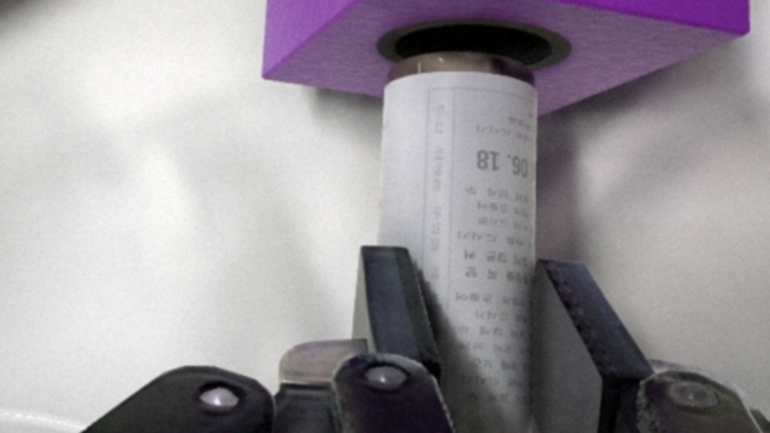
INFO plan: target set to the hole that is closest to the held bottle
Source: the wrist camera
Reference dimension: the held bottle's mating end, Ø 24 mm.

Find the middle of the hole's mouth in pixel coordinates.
[472, 49]
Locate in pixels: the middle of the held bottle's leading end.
[460, 70]
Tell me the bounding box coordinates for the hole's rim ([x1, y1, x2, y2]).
[393, 24, 552, 71]
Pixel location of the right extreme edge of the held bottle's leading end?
[535, 72]
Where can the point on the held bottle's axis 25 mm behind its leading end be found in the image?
[456, 224]
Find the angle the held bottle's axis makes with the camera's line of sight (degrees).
73
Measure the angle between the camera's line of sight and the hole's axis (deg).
73
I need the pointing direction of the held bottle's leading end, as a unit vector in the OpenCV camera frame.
[0.06, -0.97, 0.23]
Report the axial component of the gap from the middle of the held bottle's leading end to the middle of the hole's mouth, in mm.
3.6
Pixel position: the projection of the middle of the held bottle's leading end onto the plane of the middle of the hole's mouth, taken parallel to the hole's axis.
[461, 49]
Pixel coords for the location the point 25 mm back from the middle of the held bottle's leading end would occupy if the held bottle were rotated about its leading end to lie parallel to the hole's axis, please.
[455, 225]
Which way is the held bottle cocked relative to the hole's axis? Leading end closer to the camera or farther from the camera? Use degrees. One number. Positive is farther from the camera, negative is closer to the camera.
1
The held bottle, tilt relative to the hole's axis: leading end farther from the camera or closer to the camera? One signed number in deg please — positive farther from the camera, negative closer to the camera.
1
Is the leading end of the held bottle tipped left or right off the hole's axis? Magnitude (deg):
0°
